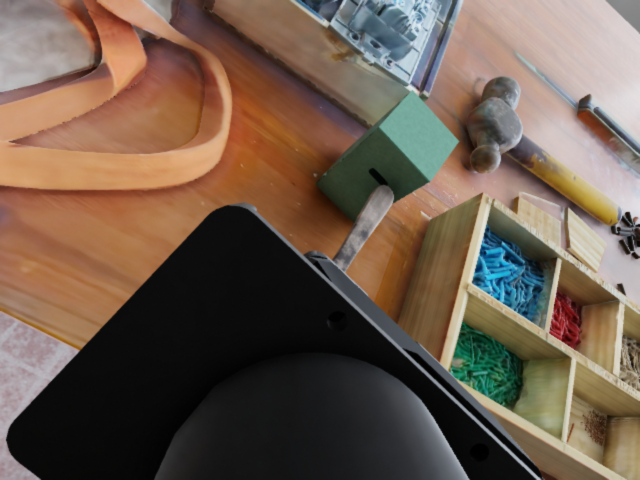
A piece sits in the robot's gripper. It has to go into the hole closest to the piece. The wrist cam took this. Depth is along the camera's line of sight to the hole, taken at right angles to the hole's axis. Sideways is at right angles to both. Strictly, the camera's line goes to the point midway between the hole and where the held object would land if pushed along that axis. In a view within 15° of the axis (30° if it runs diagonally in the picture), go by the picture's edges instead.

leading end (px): [387, 189]
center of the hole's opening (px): [378, 177]
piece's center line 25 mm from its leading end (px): [373, 211]
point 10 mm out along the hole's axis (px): [370, 187]
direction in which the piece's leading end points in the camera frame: [0.43, -0.59, 0.69]
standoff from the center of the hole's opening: 3.2 mm
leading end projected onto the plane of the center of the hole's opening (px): [390, 186]
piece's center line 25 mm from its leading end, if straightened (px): [367, 215]

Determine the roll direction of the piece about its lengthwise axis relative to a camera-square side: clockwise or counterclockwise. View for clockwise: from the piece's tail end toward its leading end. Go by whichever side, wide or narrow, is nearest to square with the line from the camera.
clockwise

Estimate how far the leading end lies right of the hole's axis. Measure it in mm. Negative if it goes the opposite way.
9.1

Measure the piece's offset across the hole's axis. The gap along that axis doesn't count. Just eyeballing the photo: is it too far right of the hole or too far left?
It's too far right.

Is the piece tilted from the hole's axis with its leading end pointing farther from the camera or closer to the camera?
farther

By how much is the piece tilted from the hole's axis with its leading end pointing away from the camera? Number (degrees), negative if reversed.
13

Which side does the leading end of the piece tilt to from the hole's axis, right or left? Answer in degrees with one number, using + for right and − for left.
-3

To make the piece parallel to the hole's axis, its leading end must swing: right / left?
right
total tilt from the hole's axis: 14°
